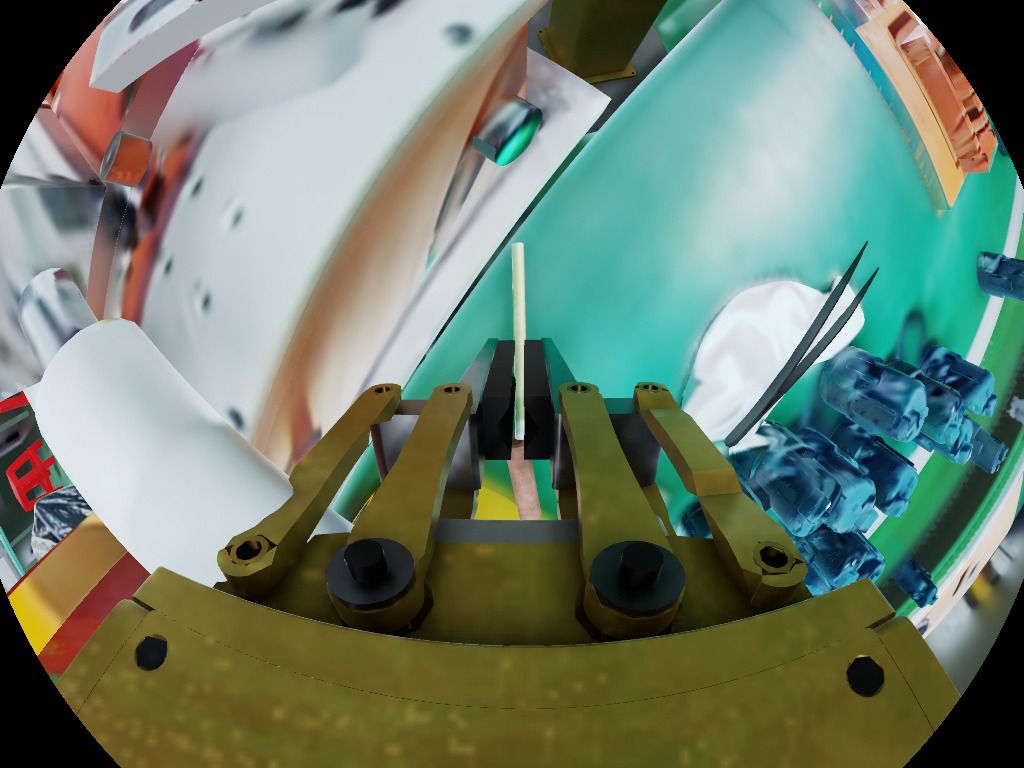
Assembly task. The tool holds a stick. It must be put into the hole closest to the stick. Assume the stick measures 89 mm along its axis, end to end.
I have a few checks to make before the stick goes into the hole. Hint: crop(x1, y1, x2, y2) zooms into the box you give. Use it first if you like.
crop(470, 370, 570, 470)
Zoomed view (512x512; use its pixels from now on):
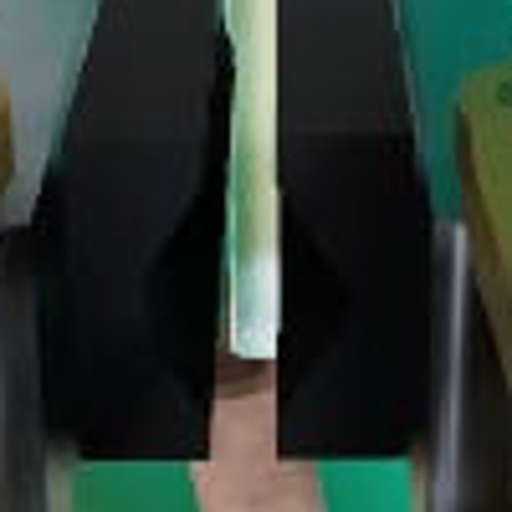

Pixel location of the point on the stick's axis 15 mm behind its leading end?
[259, 190]

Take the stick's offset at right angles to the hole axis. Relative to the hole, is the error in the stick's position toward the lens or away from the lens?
Toward the lens

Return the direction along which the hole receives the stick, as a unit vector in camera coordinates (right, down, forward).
[0.18, 0.93, 0.32]

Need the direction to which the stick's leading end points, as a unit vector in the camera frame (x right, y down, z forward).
[0.02, 0.98, 0.21]

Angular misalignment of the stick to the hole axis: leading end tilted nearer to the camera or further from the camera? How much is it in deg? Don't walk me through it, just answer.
6.4° nearer

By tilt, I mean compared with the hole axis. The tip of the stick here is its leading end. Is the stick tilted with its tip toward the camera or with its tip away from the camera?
It's tilted 6.4° with its tip toward the camera.

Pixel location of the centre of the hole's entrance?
[234, 368]

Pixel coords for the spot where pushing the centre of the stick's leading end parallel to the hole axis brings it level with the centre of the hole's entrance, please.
[266, 373]

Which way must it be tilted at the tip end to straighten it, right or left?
right

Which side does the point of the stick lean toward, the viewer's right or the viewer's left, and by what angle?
The viewer's left, 9.4°

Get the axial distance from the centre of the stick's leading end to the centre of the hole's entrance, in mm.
2.6

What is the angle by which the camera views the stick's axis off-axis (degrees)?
69.9
